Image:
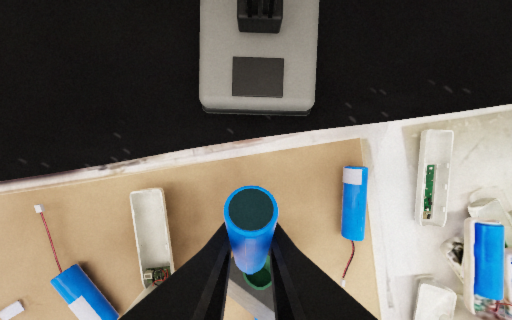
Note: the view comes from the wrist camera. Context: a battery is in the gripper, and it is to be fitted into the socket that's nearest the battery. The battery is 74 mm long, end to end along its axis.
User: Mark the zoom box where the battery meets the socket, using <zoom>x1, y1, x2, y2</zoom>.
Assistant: <zoom>130, 120, 330, 320</zoom>
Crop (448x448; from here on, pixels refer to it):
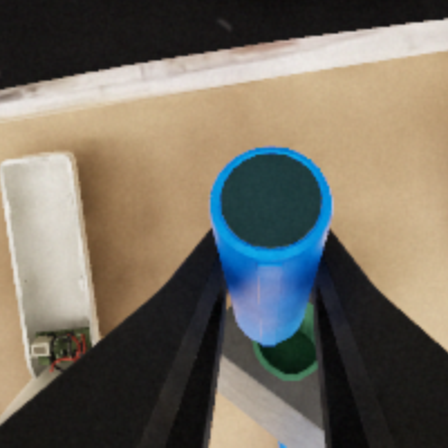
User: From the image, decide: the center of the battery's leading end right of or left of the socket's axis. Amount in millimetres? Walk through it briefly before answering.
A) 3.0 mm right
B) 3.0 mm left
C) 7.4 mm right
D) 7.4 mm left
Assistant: Leading end at (269, 304), socket at (290, 335)
Gap along the axis ≈ 26.7 mm
Pushed straight in, it lands at (268, 343)
Its miss has a component of 21.2 px left
Scale that way ≈ 2.85 px/mm
Offset = 21.2 / 2.85 = 7.4 mm
Final answer: D
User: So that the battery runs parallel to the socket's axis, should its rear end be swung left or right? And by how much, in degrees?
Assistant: 1 deg left
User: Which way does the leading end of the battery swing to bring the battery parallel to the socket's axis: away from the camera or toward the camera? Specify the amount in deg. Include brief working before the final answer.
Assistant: Leading end at (269, 304)
50 mm back along its center line: (270, 247)
If it were straight, that would be at (271, 200)
The difference has a component of 42.8 px toward the camera
At about 3.72 px/mm, that's 42.8 / 3.72 = 11.5 mm
Its rear end leans asin(11.5 / 50) = 13° that way, so its leading end points away from the camera
Final answer: 13 deg toward
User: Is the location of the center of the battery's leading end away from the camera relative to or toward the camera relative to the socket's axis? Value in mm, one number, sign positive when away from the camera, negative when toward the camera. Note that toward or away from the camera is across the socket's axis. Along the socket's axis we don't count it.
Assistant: -2.8
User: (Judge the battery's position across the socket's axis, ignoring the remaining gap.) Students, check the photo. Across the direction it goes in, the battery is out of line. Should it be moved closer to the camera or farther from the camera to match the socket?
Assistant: Farther
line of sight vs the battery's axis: 13 deg
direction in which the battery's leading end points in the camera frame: [-0.03, 0.64, 0.76]
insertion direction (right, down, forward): [-0.03, 0.80, 0.59]
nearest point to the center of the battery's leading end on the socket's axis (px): (293, 297)
